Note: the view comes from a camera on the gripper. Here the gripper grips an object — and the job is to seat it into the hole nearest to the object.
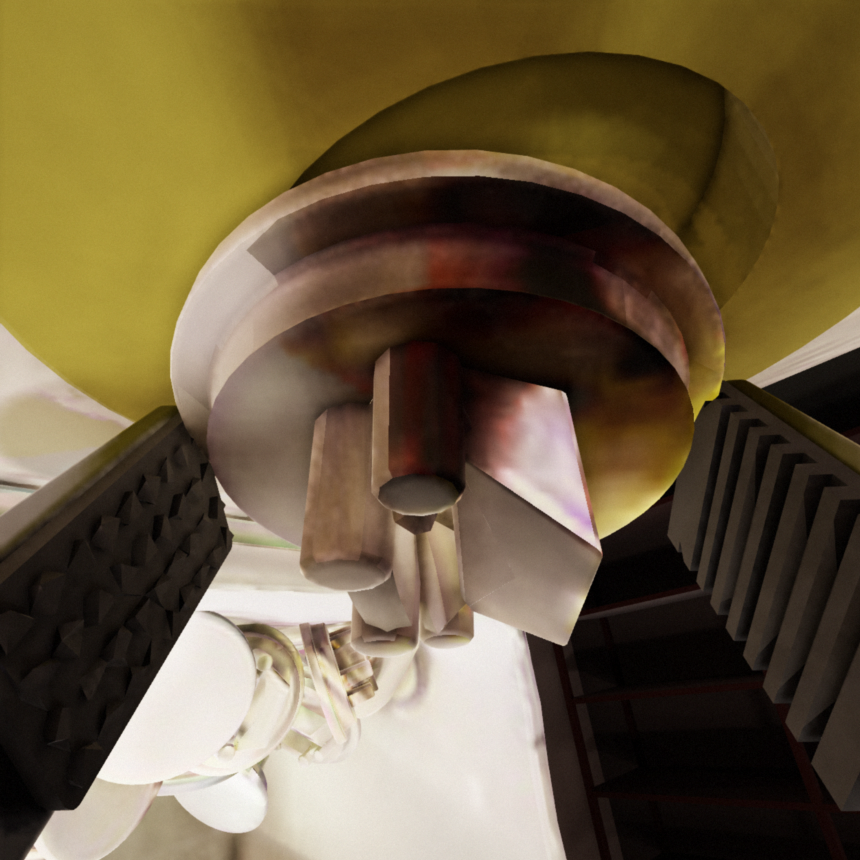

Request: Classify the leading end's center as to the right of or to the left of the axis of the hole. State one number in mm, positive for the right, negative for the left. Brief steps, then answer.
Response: Leading end at (447, 406), hole at (506, 317)
Gap along the axis ≈ 13.0 mm
Pushed straight in, it lands at (433, 328)
Its miss has a component of 74.1 px to the left
Scale that way ≈ 6.87 px/mm
Offset = 74.1 / 6.87 = 10.8 mm
=> -10.8

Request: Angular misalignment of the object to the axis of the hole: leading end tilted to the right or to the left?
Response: Right

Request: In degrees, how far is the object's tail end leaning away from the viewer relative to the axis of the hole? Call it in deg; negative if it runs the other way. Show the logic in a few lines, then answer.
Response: If it were straight, the object would be seen about 63° from end-on
It's seen about 49° from end-on
Its tail end leans 63 - 49 = 14° toward the viewer, so its leading end points away from the viewer
=> -14

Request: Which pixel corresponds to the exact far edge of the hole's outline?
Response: (517, 418)

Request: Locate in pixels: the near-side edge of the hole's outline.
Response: (480, 67)

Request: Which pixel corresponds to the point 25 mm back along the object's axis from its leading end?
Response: (454, 582)

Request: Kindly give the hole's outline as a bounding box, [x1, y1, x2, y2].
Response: [248, 55, 779, 427]

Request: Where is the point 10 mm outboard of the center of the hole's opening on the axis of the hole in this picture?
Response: (521, 375)

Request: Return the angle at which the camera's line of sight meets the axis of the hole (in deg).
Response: 55°

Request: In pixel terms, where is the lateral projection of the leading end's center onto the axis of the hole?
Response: (526, 393)
